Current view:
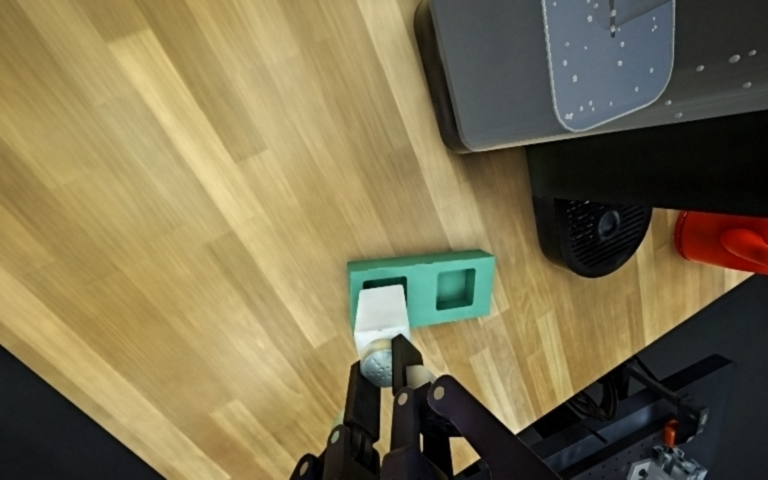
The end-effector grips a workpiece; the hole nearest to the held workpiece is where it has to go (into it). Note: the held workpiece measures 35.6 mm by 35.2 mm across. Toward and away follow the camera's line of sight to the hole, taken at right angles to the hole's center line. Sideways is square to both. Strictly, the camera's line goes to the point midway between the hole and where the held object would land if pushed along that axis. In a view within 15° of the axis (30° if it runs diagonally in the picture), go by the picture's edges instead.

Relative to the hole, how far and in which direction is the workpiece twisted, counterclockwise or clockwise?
It's twisted 9° counterclockwise.
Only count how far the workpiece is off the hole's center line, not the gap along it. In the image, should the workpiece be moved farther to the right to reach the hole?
Yes
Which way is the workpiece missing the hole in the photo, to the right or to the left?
It's missing it to the left.
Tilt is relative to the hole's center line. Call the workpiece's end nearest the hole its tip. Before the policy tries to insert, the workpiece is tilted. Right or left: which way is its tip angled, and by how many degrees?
Right, 16 degrees
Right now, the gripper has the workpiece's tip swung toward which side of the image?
Right
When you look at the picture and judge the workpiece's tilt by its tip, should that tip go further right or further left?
The tip should go further left.
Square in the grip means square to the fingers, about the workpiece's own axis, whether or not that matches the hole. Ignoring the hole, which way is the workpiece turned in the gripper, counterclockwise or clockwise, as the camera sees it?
It's turned clockwise in the gripper.
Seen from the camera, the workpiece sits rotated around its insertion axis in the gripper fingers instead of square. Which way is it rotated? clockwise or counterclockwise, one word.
clockwise
